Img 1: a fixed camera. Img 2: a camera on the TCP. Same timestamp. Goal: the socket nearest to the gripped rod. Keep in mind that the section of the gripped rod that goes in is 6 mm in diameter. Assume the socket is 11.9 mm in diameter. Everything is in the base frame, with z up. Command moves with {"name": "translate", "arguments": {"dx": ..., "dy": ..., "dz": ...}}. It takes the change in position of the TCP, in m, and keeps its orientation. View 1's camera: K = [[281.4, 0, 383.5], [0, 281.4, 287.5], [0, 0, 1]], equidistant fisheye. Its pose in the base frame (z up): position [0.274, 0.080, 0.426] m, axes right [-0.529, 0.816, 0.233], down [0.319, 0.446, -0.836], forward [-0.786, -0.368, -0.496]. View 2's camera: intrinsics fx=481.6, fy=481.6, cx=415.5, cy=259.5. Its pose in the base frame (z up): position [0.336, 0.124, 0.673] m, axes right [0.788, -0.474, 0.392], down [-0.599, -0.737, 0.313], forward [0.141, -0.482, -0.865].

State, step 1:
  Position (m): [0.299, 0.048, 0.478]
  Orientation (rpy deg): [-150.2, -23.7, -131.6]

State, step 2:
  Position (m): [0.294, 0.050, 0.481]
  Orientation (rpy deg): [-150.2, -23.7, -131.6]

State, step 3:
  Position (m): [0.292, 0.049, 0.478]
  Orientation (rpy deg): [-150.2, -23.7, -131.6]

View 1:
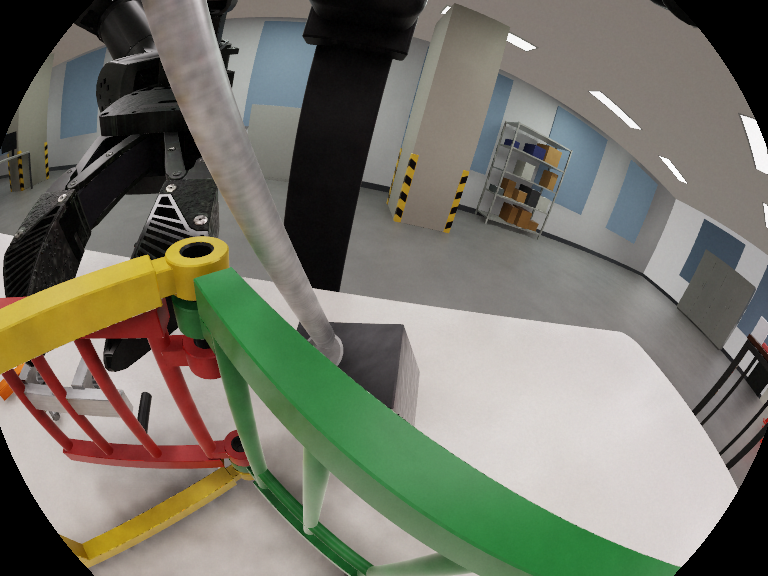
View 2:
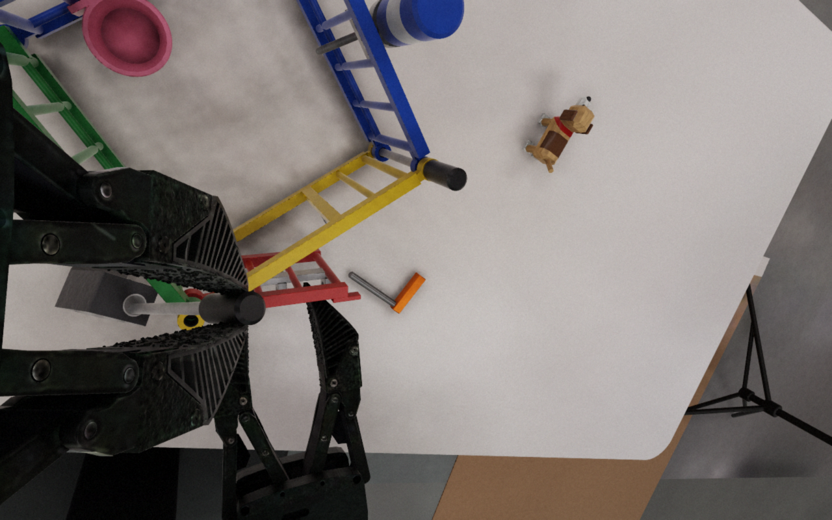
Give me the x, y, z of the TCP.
[0.292, 0.049, 0.478]

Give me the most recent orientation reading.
[-150.2, -23.7, -131.6]

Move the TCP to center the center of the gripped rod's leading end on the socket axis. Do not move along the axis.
{"name": "translate", "arguments": {"dx": 0.003, "dy": 0.000, "dz": -0.002}}

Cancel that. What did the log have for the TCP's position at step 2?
[0.294, 0.050, 0.481]
